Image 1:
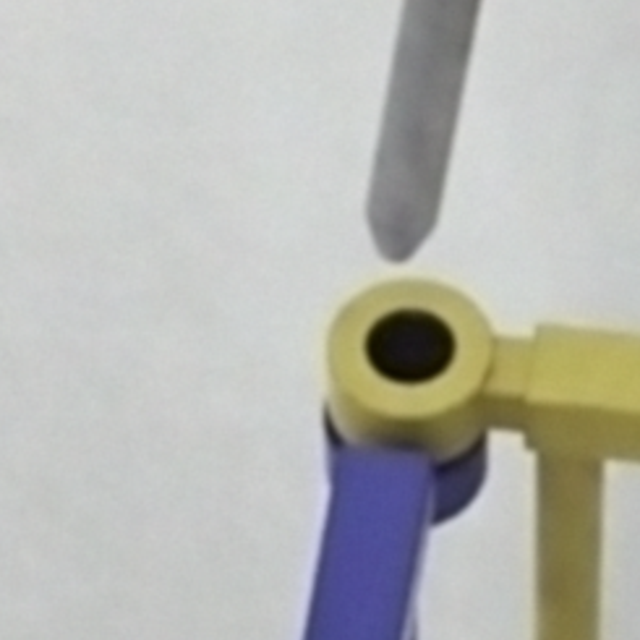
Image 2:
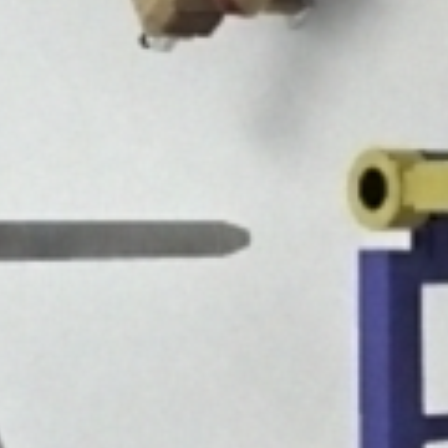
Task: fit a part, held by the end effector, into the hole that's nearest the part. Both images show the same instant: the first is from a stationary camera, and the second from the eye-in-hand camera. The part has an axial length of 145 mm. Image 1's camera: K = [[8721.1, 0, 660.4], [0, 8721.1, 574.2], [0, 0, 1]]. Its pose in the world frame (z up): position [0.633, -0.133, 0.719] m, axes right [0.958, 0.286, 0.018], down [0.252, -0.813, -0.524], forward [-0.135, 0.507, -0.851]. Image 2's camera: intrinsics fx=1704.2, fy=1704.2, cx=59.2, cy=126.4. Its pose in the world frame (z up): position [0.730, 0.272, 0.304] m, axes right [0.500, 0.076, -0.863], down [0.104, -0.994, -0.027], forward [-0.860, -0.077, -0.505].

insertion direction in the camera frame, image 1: [-0.02, 0.52, 0.85]
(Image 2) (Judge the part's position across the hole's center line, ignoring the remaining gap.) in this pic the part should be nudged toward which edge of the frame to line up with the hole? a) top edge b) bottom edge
a
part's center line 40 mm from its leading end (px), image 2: (43, 240)
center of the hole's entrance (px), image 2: (372, 188)
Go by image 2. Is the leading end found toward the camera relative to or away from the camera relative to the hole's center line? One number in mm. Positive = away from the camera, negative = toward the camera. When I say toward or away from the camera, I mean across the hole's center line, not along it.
0
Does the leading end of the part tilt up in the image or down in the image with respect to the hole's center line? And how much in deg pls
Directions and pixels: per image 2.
0 degrees
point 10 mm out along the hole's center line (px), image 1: (409, 279)
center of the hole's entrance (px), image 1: (410, 346)
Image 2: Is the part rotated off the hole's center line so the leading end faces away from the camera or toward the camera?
away
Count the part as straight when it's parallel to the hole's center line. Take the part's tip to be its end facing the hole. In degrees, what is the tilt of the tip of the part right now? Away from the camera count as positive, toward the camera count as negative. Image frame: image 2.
+6°
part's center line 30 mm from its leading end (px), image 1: (435, 36)
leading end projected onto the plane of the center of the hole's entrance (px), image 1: (398, 429)
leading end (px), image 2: (243, 238)
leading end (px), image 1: (395, 245)
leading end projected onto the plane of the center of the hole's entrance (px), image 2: (373, 237)
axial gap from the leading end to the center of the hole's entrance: 27 mm
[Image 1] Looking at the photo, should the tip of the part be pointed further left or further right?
It should be pointed further right.
